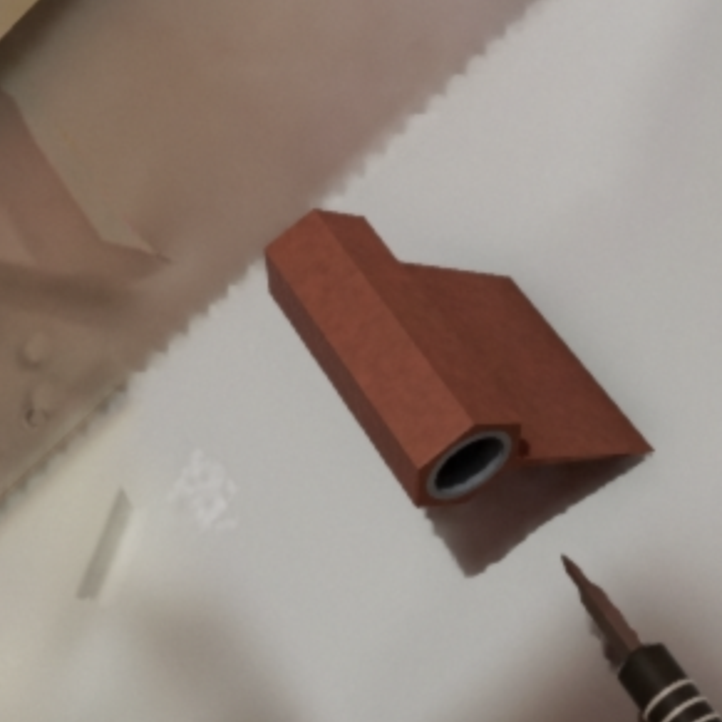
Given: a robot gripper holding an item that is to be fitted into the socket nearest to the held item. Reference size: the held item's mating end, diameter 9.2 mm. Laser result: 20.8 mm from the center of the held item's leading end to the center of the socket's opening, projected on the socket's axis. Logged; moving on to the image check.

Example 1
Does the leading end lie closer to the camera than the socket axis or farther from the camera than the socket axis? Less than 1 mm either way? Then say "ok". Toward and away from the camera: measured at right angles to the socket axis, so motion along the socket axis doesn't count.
farther
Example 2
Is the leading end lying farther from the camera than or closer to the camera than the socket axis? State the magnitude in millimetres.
farther, 5.1 mm
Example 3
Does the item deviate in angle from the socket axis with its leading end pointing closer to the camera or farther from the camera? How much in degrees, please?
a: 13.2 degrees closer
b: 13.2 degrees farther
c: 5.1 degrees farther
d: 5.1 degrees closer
c
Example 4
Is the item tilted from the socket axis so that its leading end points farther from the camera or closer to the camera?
farther
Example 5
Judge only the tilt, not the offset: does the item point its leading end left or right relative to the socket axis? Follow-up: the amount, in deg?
right, 0.1 degrees
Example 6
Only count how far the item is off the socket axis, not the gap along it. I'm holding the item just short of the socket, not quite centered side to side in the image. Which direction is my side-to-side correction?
Leftward.
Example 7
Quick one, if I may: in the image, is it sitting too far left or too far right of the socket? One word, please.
right
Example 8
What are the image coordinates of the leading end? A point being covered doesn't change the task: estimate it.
(562, 555)
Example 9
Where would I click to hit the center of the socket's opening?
(470, 465)
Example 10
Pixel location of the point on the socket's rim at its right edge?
(502, 441)
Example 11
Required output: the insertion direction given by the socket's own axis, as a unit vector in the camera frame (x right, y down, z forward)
[-0.58, -0.69, 0.44]
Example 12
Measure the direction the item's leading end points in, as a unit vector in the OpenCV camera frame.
[-0.56, -0.65, 0.51]
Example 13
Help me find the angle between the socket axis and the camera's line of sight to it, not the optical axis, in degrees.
61.6 degrees
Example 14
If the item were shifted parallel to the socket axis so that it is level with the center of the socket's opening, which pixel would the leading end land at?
(495, 464)
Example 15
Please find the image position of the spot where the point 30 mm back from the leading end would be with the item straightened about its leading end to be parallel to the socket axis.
(671, 702)
